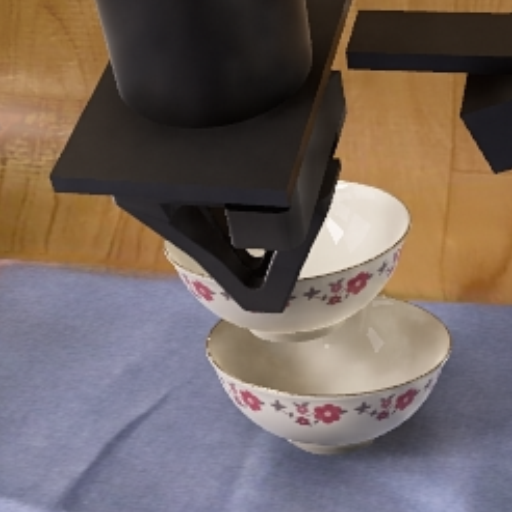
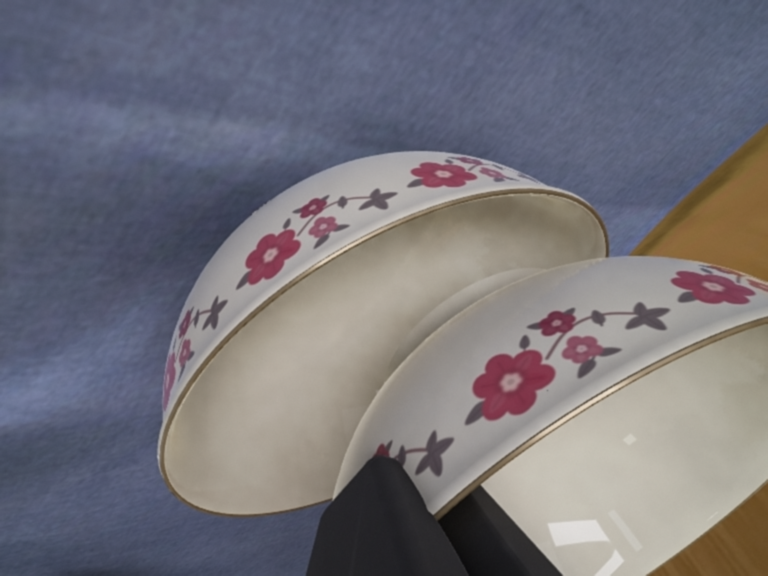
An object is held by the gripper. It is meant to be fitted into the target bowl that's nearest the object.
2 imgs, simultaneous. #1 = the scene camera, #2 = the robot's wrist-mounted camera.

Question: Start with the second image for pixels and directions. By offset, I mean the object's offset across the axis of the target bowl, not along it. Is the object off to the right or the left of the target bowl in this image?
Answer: The right
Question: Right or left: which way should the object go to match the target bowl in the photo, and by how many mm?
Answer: Left, 14.6 mm
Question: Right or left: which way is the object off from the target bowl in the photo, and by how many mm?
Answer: Right, 14.6 mm
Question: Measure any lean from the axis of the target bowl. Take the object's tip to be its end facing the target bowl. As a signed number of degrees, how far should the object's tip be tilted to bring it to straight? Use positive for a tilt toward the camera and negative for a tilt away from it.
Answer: +6°
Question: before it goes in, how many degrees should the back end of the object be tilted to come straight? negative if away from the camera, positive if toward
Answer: -6°
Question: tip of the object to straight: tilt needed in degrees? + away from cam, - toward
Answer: -6°
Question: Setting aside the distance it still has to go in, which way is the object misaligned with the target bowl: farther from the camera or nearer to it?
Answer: Nearer
